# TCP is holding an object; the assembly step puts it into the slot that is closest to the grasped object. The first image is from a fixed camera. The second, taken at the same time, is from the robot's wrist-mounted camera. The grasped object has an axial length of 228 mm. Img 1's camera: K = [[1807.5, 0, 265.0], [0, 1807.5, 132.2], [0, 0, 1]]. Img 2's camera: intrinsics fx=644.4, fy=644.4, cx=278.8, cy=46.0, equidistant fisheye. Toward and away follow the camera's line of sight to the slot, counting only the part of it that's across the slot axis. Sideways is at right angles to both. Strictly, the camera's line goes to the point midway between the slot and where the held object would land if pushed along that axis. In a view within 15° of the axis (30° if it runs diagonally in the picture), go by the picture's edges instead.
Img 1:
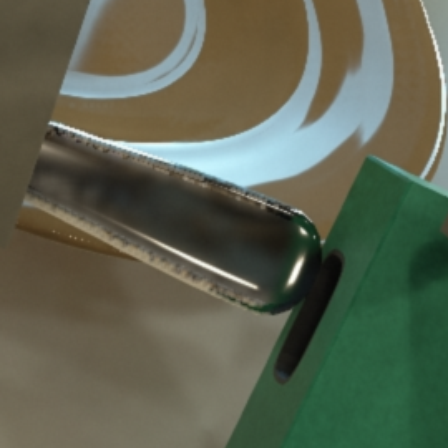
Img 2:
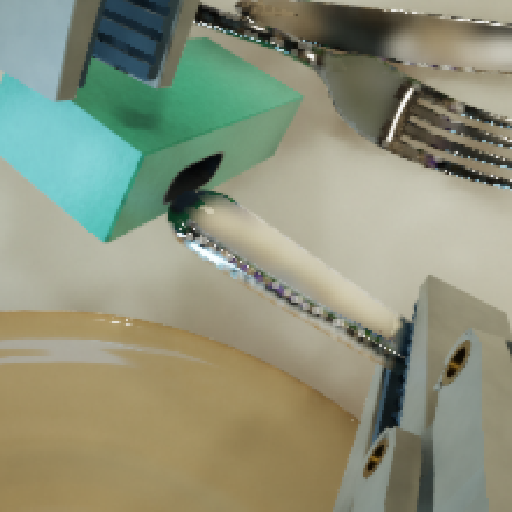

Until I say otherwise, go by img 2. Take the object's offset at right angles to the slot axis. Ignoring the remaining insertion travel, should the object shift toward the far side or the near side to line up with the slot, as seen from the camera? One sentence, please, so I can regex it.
It should shift toward the far side.
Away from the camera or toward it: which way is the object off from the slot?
toward
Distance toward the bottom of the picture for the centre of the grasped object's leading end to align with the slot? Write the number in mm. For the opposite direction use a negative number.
-6.4
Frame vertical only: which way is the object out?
Toward the bottom
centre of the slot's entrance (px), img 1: x=309, y=317
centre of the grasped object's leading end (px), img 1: x=312, y=276
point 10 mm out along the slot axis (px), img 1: x=258, y=295
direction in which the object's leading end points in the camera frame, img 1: [0.86, 0.39, 0.33]
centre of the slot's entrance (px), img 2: x=195, y=176
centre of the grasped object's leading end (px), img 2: x=178, y=199
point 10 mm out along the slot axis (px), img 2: x=232, y=201
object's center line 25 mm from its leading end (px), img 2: x=274, y=265
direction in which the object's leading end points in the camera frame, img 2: [-0.82, -0.49, 0.29]
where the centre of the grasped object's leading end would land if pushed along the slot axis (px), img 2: x=175, y=197
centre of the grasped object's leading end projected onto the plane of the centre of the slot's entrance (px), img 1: x=317, y=278
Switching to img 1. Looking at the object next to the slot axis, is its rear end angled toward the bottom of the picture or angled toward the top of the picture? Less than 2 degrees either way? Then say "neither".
neither
